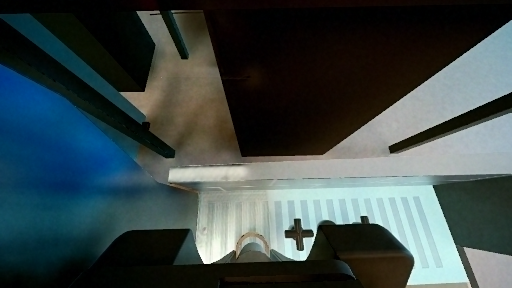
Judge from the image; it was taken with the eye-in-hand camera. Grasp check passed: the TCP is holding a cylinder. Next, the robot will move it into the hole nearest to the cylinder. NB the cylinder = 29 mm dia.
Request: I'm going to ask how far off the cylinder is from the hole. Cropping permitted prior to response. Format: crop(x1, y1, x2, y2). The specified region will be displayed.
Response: crop(180, 188, 280, 288)
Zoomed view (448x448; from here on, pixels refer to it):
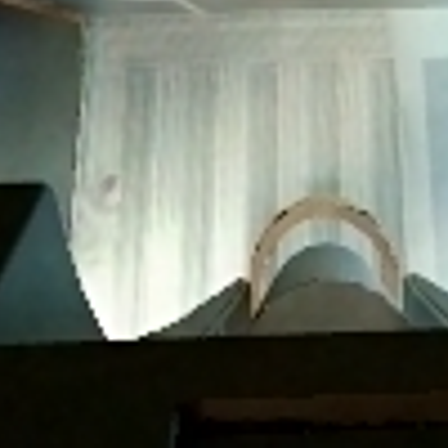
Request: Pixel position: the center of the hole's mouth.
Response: (324, 288)
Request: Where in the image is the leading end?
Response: (325, 312)
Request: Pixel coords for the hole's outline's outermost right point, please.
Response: (386, 287)
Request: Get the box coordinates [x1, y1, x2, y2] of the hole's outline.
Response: [261, 217, 385, 361]
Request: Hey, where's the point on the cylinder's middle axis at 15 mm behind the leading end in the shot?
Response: (326, 321)
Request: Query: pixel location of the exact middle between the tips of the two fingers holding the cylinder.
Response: (320, 297)
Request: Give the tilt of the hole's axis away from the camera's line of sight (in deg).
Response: 12
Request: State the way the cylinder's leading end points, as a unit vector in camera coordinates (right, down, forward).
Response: [-0.03, 0.46, 0.89]
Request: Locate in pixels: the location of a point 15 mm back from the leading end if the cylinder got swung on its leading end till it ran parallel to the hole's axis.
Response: (326, 331)
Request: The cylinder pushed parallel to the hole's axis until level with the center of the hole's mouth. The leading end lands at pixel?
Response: (324, 294)
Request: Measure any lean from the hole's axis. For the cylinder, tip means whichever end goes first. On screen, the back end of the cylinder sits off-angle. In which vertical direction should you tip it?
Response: Down
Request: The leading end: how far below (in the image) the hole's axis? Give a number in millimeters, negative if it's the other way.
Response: +2
